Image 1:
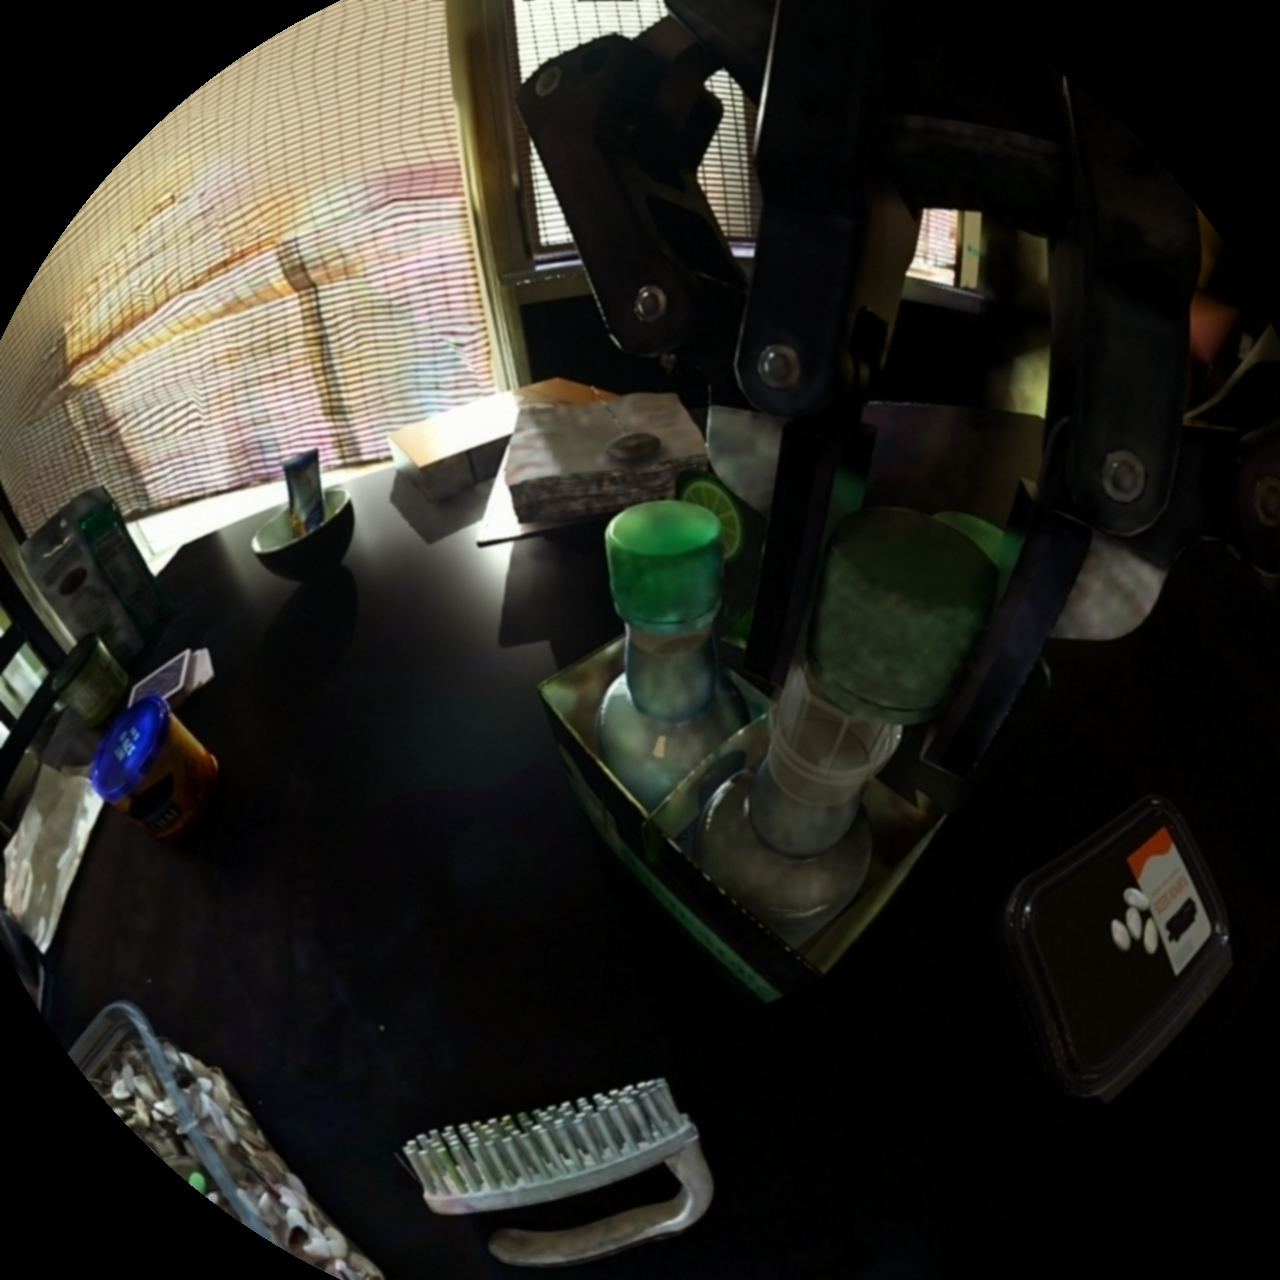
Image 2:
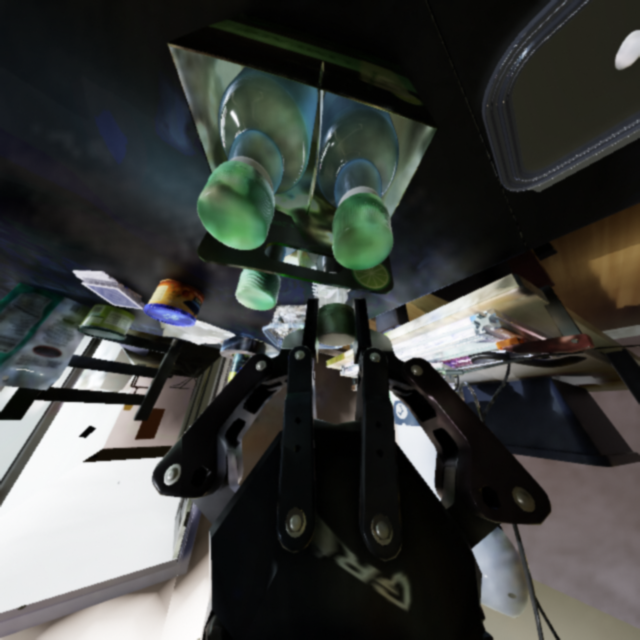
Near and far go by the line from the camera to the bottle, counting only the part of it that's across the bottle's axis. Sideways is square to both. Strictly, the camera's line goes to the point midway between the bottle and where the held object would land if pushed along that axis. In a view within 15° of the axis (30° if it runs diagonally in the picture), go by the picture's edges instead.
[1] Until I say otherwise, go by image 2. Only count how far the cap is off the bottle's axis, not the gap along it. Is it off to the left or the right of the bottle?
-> right
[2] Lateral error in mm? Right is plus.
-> 4 mm
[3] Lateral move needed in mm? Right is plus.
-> -4 mm
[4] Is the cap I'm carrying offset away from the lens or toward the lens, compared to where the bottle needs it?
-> It's offset toward the lens.
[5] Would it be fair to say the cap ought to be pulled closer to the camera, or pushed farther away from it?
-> pushed
